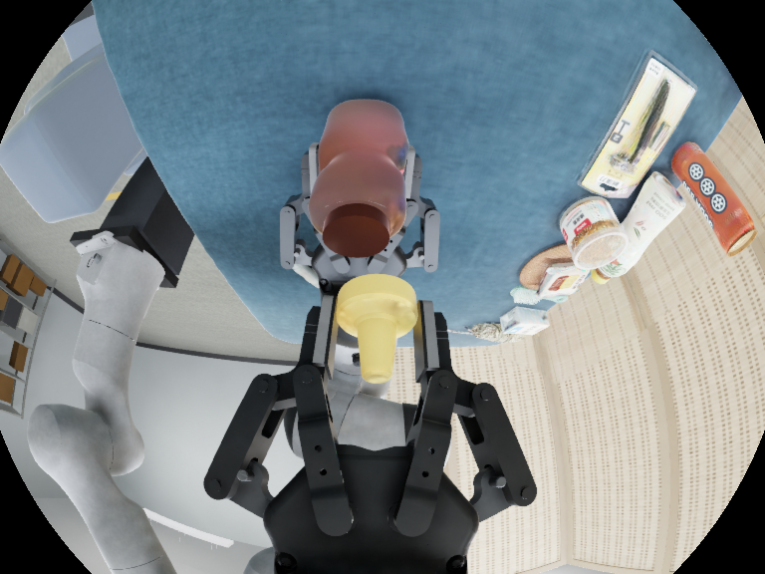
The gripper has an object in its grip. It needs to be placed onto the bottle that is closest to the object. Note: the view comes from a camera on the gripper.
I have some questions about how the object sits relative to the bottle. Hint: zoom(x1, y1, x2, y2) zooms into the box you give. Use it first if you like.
zoom(270, 180, 520, 430)
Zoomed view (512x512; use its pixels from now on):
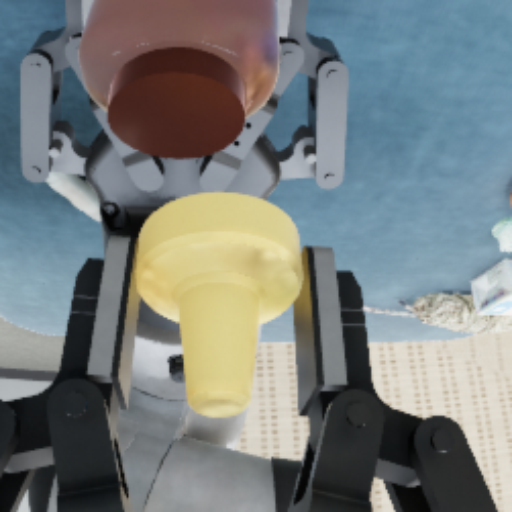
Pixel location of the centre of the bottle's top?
(176, 120)
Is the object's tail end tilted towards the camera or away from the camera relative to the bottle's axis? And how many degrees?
10° towards
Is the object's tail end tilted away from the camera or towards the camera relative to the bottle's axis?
towards
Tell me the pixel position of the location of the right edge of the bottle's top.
(245, 122)
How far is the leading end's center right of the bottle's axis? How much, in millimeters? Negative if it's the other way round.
12
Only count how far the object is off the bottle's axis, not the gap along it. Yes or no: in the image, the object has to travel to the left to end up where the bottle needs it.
Yes
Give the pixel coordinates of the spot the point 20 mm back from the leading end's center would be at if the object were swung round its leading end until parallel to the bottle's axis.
(219, 318)
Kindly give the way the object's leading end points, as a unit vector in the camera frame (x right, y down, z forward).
[0.00, -0.78, 0.63]
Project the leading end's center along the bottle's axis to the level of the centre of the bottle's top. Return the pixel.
(219, 153)
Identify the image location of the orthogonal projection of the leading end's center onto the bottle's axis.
(170, 216)
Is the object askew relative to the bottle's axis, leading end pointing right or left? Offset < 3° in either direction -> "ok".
ok
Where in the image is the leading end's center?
(219, 244)
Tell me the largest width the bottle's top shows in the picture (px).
138
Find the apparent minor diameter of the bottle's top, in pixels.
85
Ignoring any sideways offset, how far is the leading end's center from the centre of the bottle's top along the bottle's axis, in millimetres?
29 mm
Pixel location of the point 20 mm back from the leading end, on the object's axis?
(218, 312)
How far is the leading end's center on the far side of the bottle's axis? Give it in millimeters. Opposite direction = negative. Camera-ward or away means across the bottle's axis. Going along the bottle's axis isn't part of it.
15
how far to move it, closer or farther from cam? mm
closer, 15 mm
